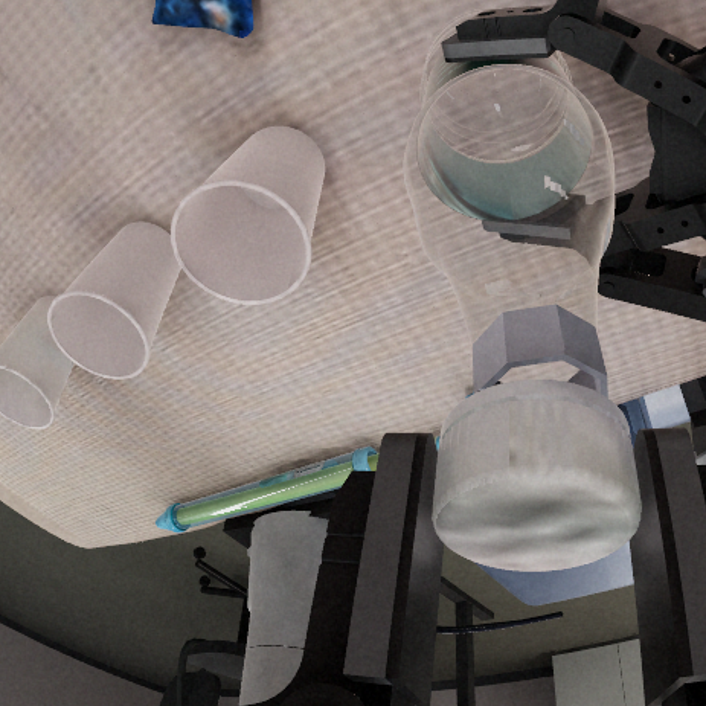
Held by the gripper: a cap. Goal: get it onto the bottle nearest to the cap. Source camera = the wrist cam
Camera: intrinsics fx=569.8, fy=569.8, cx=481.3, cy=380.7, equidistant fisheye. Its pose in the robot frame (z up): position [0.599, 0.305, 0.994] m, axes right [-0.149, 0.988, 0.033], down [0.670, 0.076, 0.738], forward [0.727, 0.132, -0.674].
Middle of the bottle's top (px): (543, 404)
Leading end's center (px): (535, 442)
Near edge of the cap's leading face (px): (526, 378)
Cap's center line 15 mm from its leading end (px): (537, 522)
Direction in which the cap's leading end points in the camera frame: [0.03, -0.74, 0.67]
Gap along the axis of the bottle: 12.3 mm
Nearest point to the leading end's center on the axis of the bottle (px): (550, 458)

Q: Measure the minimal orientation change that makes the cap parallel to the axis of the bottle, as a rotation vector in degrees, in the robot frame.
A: [-4, -1, 0]

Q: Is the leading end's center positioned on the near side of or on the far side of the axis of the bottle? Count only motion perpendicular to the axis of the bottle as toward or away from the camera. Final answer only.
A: Near side

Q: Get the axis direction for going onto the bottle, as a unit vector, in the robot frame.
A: [0.00, 0.00, -1.00]

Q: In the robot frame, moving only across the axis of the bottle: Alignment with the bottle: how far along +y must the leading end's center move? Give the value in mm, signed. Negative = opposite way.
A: 3.8

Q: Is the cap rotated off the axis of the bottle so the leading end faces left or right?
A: Right

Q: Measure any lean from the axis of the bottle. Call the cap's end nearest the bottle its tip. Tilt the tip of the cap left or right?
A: Left

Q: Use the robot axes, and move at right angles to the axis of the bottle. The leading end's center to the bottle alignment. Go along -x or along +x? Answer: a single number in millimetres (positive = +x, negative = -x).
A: 4.4
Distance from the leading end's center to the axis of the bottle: 5.8 mm
